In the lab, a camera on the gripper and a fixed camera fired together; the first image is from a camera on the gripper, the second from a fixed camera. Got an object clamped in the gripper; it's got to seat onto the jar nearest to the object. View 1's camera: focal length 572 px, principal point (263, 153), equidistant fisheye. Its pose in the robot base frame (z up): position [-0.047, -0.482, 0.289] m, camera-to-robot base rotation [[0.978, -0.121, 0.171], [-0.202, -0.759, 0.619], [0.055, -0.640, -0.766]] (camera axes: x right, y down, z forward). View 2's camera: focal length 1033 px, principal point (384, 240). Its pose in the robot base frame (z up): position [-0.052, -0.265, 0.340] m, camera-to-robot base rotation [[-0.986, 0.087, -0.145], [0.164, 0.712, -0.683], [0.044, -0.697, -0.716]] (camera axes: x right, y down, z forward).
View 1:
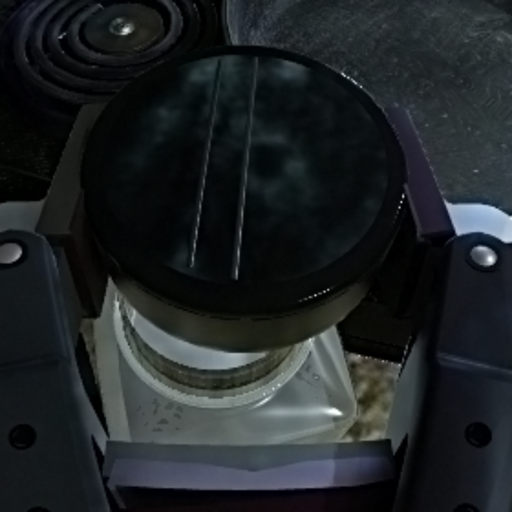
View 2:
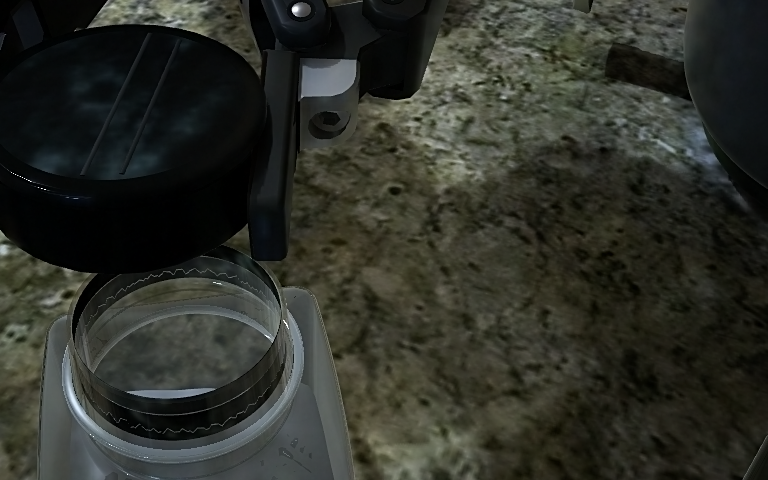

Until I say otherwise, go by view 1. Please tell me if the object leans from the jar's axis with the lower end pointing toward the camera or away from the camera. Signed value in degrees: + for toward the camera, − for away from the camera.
-2

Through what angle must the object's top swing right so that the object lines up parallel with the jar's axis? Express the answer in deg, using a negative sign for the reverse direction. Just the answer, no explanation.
0

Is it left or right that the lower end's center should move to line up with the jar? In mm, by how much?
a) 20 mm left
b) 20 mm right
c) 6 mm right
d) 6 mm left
d

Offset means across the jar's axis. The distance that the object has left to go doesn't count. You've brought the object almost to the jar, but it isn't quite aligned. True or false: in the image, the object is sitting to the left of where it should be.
False

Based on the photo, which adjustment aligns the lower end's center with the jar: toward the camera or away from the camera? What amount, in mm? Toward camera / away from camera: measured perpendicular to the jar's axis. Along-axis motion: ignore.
away, 4 mm

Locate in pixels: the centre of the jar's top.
(214, 281)

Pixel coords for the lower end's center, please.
(242, 215)

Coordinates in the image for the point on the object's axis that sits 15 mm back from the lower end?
(244, 169)

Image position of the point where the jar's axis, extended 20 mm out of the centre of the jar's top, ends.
(212, 240)

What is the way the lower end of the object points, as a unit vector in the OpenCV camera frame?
[-0.05, 0.61, 0.79]

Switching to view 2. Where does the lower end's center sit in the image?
(132, 178)

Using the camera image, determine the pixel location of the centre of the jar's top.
(177, 313)

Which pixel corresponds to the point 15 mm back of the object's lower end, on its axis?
(122, 118)

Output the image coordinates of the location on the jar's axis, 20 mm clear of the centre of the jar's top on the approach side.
(168, 251)

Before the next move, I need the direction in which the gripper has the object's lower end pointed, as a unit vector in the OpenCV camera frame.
[-0.05, 0.72, 0.69]

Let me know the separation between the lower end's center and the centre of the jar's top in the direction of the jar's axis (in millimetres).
36 mm

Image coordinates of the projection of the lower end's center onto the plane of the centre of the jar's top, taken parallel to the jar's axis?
(153, 297)

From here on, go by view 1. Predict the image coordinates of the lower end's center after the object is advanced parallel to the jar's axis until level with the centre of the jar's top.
(239, 298)

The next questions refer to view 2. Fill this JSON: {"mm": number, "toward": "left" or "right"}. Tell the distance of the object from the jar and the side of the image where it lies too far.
{"mm": 5, "toward": "left"}

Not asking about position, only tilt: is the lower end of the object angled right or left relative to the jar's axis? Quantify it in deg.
left, 1°
